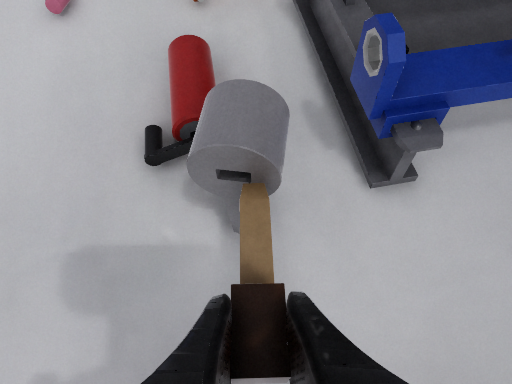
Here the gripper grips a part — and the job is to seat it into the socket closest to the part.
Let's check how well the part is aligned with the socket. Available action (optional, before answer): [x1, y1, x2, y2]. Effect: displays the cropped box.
[200, 130, 340, 270]
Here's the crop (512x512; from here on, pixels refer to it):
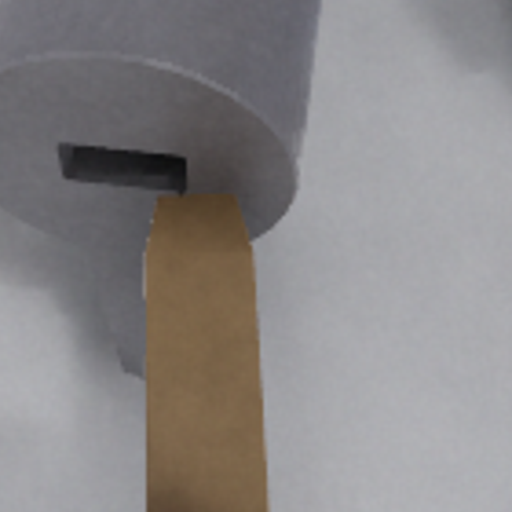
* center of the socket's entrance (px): (123, 168)
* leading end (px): (196, 198)
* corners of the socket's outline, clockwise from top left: (56, 142), (185, 156), (187, 193), (63, 179)
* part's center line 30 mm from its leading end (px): (204, 436)
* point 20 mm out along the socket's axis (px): (90, 322)
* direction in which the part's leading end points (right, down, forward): [-0.03, -0.82, 0.57]
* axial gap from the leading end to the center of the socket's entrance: 1.3 mm
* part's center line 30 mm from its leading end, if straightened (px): (154, 440)
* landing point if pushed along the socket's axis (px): (198, 188)
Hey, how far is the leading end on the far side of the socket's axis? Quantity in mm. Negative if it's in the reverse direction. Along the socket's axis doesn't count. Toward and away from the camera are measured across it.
1.3
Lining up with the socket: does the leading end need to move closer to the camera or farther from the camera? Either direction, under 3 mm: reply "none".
none
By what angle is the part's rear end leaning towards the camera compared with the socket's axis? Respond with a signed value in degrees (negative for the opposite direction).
4
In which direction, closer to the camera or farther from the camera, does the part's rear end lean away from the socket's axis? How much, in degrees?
closer, 4 degrees
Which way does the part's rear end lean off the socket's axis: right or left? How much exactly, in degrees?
right, 9 degrees
